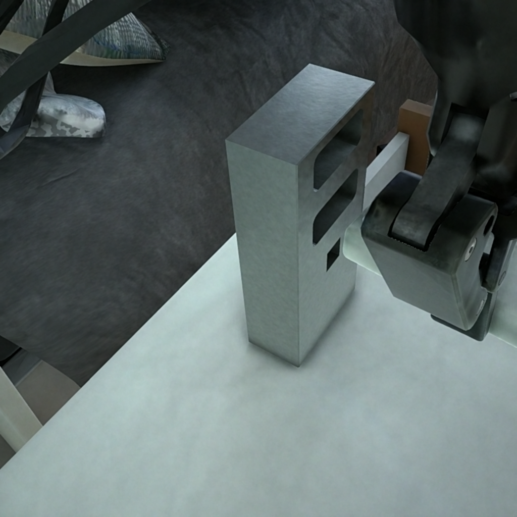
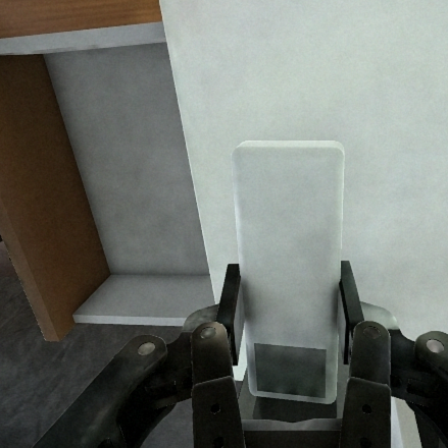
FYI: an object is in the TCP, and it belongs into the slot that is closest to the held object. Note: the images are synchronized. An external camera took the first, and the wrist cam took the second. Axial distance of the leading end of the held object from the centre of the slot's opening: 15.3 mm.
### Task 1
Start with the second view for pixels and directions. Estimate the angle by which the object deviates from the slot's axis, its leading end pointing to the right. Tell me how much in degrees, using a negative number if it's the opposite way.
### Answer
-5

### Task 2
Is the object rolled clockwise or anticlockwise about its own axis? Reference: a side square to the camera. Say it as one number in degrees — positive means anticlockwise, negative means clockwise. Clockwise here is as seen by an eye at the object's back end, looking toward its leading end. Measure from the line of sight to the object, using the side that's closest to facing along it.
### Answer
-8

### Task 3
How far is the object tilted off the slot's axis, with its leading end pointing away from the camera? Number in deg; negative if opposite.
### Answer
-1

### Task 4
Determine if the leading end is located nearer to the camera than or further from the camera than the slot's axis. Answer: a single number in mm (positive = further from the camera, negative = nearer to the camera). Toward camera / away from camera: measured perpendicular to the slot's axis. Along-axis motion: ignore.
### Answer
-1.8

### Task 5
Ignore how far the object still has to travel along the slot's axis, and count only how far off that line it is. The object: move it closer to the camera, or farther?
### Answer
Farther

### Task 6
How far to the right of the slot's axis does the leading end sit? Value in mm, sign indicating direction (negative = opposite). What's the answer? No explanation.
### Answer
0.4
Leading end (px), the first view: (365, 216)
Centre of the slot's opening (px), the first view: (336, 206)
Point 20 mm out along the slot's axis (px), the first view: (375, 221)
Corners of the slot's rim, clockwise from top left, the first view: (358, 164), (356, 195), (312, 249), (312, 218)
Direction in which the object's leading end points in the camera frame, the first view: [-0.79, -0.45, 0.42]
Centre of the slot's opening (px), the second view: (295, 406)
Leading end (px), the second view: (293, 388)
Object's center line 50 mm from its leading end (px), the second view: (291, 302)
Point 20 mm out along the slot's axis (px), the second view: (291, 378)
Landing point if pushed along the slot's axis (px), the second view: (296, 409)
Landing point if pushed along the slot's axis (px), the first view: (335, 204)

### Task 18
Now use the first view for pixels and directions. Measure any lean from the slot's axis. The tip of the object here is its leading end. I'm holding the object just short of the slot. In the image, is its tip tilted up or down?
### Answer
Up
